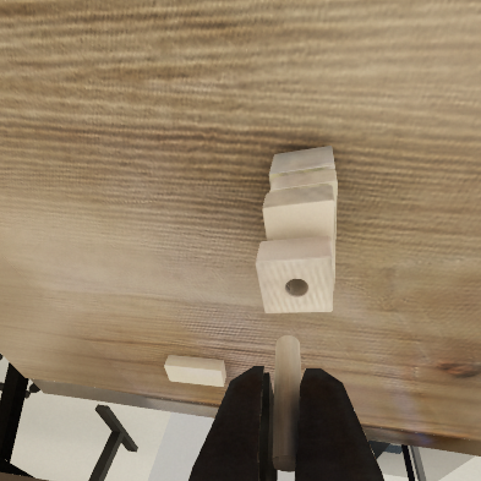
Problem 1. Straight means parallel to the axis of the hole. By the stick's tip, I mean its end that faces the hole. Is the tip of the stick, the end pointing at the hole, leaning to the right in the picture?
No
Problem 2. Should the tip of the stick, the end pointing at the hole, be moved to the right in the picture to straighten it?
Yes
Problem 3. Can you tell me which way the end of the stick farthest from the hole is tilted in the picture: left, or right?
Right
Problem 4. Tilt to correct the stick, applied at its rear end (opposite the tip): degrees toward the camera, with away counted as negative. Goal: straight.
-7°
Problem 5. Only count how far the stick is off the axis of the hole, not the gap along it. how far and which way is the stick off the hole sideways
2.1 mm left
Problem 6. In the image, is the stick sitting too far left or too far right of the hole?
Left
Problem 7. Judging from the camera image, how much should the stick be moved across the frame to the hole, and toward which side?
2.1 mm toward the right
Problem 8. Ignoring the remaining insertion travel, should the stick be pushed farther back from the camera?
No.
